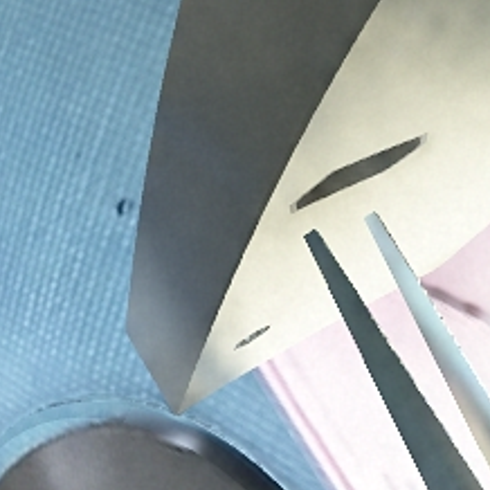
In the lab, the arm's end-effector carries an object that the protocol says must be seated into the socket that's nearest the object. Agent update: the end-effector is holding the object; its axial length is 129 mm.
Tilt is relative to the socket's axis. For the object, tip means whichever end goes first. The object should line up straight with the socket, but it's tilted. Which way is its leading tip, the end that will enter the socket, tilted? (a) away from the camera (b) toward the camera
a
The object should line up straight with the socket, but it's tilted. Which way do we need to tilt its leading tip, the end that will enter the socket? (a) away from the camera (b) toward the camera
b
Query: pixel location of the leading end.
[339, 222]
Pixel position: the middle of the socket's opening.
[359, 171]
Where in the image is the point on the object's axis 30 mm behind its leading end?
[468, 445]
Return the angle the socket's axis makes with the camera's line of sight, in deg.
75°
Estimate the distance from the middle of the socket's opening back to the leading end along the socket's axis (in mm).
4.2 mm
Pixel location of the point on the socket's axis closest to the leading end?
[376, 201]
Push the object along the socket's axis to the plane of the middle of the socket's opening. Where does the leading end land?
[322, 193]
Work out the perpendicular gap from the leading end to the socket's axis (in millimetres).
4.6 mm
